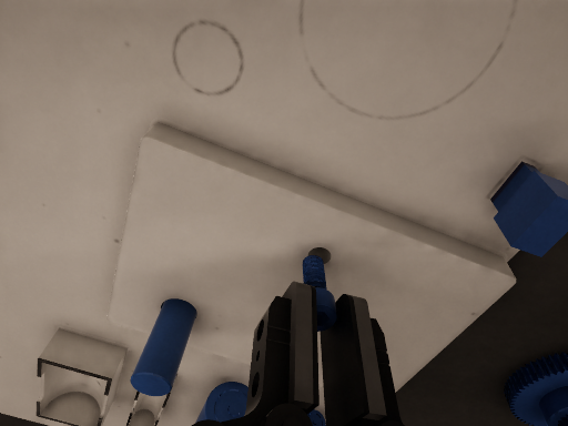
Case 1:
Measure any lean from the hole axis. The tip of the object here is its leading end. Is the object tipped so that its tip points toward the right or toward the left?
Its tip points toward the left.
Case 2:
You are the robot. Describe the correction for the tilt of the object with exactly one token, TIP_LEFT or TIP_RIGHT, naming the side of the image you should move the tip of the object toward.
TIP_RIGHT
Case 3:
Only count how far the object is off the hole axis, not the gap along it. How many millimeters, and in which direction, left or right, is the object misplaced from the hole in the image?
2.6 mm, left
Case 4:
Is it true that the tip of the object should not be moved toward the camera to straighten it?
No
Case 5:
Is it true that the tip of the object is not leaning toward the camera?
Yes
